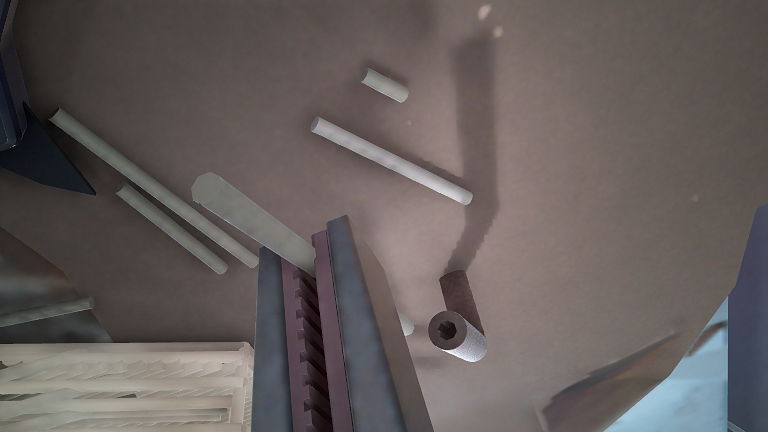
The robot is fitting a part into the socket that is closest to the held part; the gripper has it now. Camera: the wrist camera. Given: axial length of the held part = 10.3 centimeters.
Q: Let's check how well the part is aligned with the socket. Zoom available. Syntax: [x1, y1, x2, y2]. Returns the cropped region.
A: [360, 260, 500, 400]
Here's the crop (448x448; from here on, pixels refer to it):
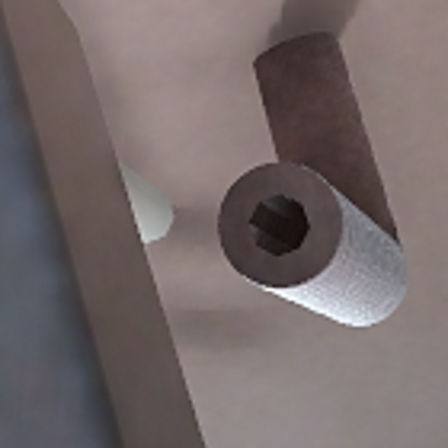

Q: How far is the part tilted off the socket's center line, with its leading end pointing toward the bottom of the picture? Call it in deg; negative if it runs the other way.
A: 4

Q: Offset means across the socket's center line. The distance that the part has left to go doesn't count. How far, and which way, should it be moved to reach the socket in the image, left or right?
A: 10.2 mm right
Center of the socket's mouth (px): (279, 224)
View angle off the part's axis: 18°
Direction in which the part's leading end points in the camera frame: [0.28, 0.33, 0.90]
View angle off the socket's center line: 11°

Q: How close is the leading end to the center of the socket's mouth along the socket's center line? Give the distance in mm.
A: Hard to tell when looking along the axis: roughly 0 to 18 mm. A look from the side would help.
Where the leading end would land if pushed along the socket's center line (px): (164, 223)
